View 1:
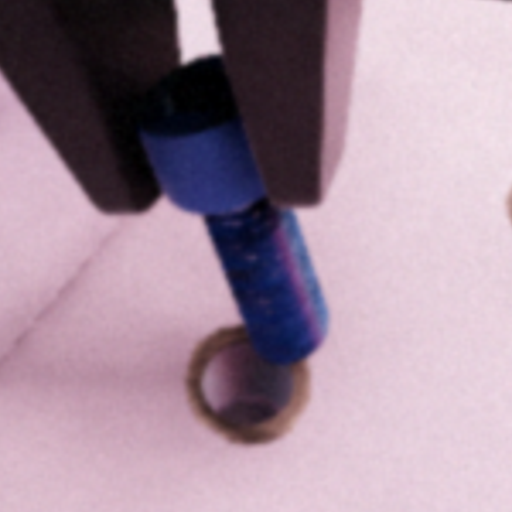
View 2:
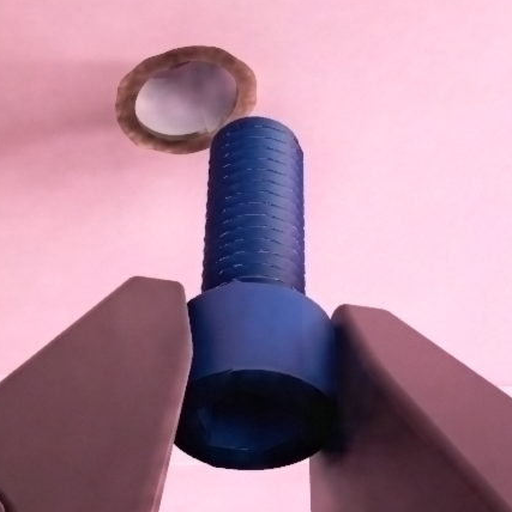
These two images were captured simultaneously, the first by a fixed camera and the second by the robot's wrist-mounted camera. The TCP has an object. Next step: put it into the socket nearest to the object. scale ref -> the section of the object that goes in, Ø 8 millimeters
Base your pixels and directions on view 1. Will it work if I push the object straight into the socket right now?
Not yet. Swing the object's rear end 15.6 degrees right and 2.1 degrees closer to the camera, pivoting on its leading end. Move the object 4.4 mm left. Then slide it straight in.
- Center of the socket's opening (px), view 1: (247, 378)
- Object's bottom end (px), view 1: (291, 330)
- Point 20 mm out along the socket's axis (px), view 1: (243, 225)
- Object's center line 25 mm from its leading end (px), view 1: (213, 117)
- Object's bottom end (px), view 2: (256, 151)
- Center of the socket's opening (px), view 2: (187, 101)
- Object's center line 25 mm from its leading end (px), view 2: (251, 389)
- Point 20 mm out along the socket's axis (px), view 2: (243, 268)
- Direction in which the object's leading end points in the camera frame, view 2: [-0.02, -0.69, 0.73]
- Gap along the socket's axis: 7.4 mm
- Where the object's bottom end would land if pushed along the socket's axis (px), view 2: (235, 95)
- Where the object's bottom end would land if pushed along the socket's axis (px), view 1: (291, 383)
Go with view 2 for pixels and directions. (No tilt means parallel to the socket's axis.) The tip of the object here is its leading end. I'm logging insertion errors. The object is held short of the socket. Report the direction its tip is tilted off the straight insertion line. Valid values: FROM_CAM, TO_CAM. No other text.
FROM_CAM
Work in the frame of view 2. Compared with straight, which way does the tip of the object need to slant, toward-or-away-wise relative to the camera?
Toward the camera
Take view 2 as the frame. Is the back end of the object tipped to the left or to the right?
left
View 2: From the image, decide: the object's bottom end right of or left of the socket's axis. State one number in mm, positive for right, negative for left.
4.3
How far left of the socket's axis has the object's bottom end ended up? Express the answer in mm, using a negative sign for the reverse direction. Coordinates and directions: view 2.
-4.3
